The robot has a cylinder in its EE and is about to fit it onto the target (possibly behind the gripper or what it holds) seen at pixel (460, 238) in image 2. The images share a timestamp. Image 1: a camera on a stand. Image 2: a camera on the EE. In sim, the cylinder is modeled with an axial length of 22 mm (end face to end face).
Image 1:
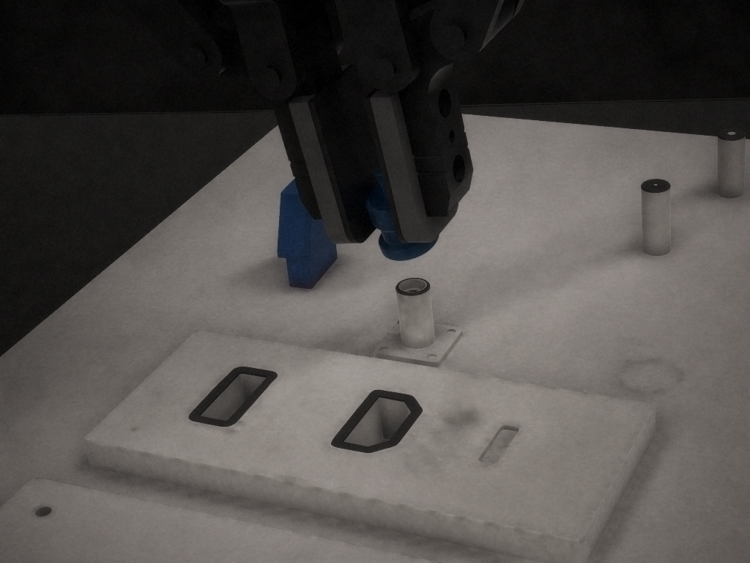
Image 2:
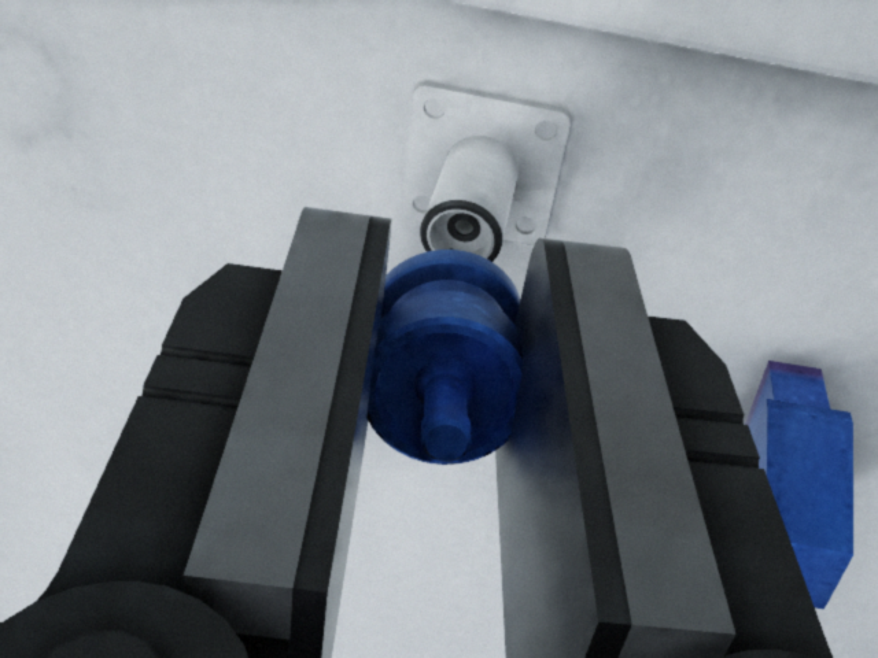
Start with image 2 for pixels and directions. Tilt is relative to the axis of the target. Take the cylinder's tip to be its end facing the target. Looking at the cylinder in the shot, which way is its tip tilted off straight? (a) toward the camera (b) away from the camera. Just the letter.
b
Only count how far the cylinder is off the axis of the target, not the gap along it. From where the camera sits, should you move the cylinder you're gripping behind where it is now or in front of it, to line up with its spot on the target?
In front
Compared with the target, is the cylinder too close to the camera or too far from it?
Too far
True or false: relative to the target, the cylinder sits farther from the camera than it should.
True
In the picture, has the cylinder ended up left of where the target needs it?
No
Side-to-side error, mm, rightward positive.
1 mm
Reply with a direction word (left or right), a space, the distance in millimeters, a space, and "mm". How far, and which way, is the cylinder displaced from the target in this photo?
right 1 mm
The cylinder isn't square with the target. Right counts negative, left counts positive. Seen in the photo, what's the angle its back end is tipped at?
-7°
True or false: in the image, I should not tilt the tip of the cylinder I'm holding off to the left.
True
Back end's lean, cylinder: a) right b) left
a
